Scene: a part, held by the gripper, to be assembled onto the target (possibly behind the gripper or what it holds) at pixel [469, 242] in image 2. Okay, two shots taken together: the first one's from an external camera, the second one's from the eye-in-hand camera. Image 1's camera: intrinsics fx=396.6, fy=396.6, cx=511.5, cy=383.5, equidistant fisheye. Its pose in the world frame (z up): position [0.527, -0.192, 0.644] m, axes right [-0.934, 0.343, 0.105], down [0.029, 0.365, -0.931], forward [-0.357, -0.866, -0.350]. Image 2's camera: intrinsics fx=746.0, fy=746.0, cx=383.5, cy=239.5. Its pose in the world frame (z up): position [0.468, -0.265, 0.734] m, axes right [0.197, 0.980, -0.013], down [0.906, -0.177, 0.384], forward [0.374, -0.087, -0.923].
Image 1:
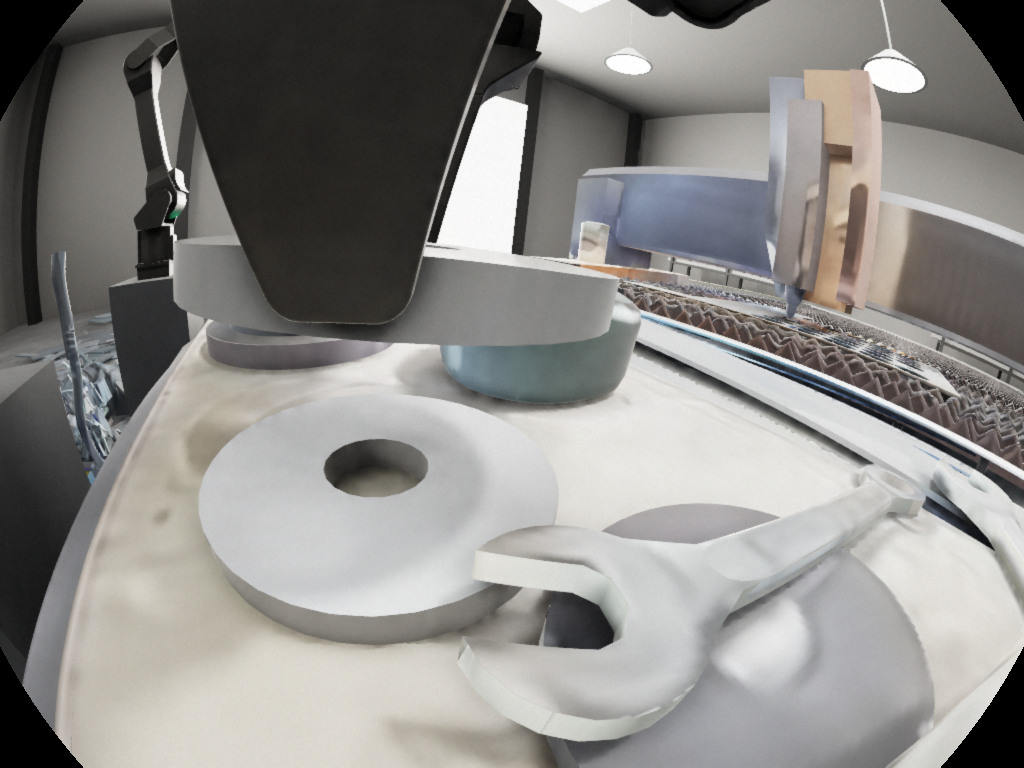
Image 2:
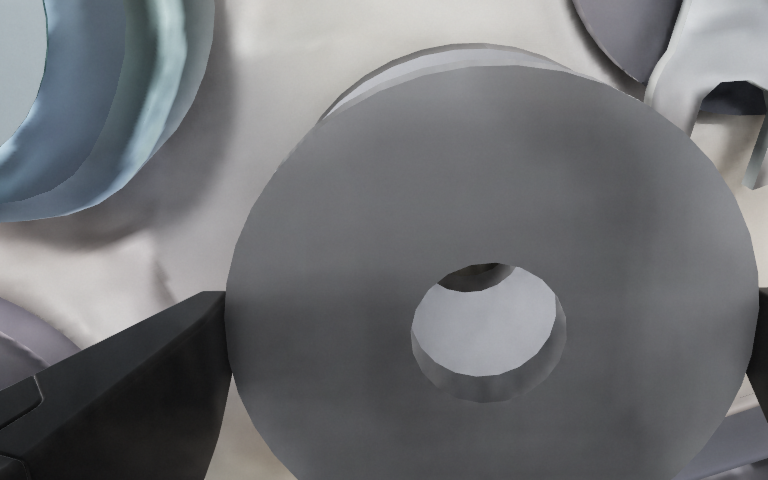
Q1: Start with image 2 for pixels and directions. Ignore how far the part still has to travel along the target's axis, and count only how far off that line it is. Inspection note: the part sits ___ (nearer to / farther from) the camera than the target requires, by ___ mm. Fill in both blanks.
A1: Nearer to, 3.8 mm
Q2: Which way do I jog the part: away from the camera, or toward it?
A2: away
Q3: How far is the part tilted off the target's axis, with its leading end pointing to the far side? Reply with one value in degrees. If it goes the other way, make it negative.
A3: 3
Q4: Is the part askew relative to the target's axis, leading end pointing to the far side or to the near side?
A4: Far side
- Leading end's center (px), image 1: [394, 285]
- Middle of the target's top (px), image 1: [376, 464]
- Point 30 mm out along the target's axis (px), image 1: [372, 318]
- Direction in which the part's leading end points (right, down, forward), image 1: [-0.16, 0.93, 0.33]
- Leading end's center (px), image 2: [482, 312]
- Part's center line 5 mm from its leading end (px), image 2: [486, 327]
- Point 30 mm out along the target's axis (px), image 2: [486, 315]
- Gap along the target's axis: 35.6 mm
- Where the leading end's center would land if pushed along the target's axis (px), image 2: [462, 225]
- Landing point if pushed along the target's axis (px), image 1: [393, 462]
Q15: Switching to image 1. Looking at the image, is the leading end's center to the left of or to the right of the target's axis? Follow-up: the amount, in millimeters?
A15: Right, 3.7 mm
